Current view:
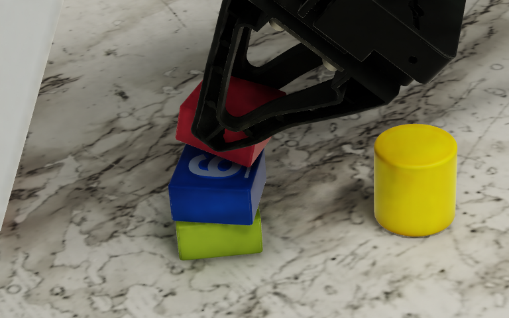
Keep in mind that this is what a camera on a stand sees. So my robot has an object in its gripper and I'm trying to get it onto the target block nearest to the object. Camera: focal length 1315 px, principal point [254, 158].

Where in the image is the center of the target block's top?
[216, 164]

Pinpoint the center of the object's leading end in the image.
[228, 132]

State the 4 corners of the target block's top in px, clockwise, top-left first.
[185, 140], [265, 144], [250, 190], [166, 185]

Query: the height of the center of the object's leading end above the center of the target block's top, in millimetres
5.1 mm

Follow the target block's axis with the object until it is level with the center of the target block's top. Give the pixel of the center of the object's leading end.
[229, 144]

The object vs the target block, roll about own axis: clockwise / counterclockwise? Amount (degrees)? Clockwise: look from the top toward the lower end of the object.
Clockwise, 11.8 deg

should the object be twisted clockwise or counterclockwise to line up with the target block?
counterclockwise

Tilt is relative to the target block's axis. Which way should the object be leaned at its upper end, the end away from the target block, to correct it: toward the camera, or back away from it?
Back away from it

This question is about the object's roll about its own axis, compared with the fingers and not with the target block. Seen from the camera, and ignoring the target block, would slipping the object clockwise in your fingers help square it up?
No

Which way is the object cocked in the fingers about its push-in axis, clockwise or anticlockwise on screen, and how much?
clockwise, 9.9°

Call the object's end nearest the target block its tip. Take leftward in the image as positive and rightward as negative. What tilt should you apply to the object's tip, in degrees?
-12.0°

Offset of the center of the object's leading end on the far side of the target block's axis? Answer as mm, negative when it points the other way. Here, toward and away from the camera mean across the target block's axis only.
12.7

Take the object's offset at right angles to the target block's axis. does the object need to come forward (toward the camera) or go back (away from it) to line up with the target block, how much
forward, 12.7 mm
